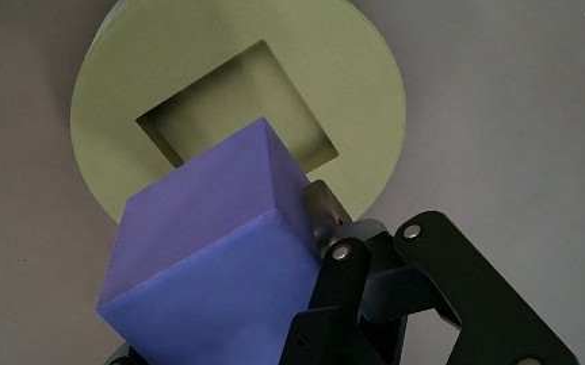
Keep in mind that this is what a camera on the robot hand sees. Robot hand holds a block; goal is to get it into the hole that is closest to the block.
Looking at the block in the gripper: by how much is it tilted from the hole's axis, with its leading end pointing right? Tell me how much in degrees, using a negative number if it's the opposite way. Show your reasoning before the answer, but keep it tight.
Leading end at [239, 218]
50 mm back along its center line: [242, 308]
If it were straight, that would be at [247, 314]
The difference has a component of 3.6 px left
At about 3.3 px/mm, that's 3.6 / 3.3 = 1.1 mm
Its back end leans asin(1.1 / 50) = 1° that way, so its leading end points right
Answer: 1

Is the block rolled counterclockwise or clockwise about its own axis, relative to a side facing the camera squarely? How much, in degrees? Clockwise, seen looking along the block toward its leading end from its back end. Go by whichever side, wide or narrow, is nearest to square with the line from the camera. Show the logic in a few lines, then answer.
Across its leading end, its midline runs from [174, 254] to [308, 178]
Square to the camera, that would run from [159, 220] to [319, 215]
So it's rolled about 32° counterclockwise
Answer: Counterclockwise, 32°

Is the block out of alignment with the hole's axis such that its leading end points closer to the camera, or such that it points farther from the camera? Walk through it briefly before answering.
Leading end at [239, 218]
50 mm back along its center line: [242, 308]
If it were straight, that would be at [247, 314]
The difference has a component of 6.8 px closer to the camera
At about 2.41 px/mm, that's 6.8 / 2.41 = 2.8 mm
Its back end leans asin(2.8 / 50) = 3° that way, so its leading end points farther from the camera
Answer: Farther

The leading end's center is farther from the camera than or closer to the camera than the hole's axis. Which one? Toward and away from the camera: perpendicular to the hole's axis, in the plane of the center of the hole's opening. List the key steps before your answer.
Leading end at [239, 218], hole at [239, 137]
Gap along the axis ≈ 50.9 mm
Pushed straight in, it lands at [234, 151]
Its miss has a component of 12.5 px farther from the camera
Scale that way ≈ 1.96 px/mm
Offset = 12.5 / 1.96 = 6.4 mm
Answer: Farther
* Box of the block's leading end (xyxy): [125, 114, 349, 305]
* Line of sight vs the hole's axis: 29°
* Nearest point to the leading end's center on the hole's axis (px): [246, 203]
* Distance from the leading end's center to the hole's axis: 7.0 mm
